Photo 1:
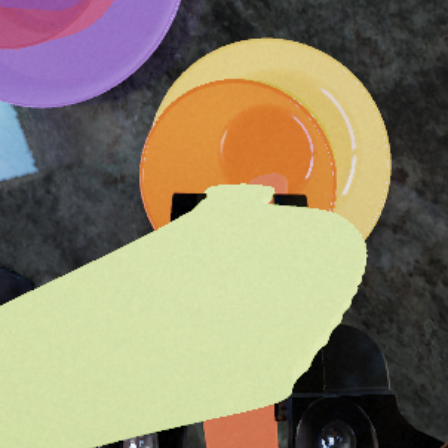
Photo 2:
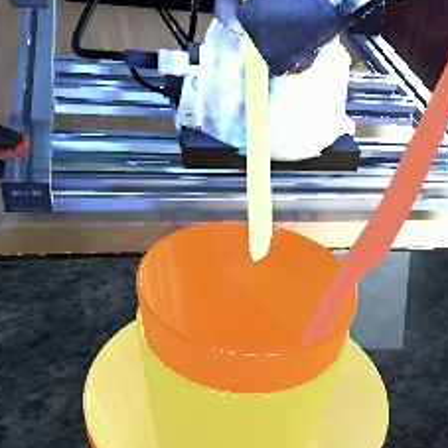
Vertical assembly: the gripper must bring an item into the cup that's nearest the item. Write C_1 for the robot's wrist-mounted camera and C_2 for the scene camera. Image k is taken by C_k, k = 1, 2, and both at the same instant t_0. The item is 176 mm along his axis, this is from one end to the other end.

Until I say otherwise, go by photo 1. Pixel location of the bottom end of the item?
(243, 188)
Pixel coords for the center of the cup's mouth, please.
(234, 180)
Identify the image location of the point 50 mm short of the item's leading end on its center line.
(238, 195)
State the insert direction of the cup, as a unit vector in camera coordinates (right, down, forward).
[0.16, -0.03, 0.99]
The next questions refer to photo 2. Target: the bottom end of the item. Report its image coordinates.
(259, 258)
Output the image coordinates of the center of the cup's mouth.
(250, 281)
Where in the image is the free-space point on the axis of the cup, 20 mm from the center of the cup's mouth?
(255, 232)
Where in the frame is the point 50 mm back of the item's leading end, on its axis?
(253, 111)
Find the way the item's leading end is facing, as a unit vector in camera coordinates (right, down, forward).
[-0.02, 0.87, 0.50]
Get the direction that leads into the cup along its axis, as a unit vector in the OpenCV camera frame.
[-0.16, 0.75, 0.64]
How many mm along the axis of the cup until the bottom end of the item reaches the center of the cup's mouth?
6.9 mm
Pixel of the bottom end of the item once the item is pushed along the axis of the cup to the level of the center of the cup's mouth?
(257, 274)
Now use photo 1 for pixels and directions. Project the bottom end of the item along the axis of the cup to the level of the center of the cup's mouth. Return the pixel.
(246, 185)
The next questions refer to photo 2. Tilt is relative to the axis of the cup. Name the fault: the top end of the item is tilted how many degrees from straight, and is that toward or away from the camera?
11 degrees away from the camera
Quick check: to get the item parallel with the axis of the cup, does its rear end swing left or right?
Right
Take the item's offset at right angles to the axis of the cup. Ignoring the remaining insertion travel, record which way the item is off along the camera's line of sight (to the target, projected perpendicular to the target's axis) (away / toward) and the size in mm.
Away, 4.3 mm
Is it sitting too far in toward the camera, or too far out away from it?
Too far out away from it
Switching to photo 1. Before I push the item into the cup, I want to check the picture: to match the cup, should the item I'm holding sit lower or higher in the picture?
higher
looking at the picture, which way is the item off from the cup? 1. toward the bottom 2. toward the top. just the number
1
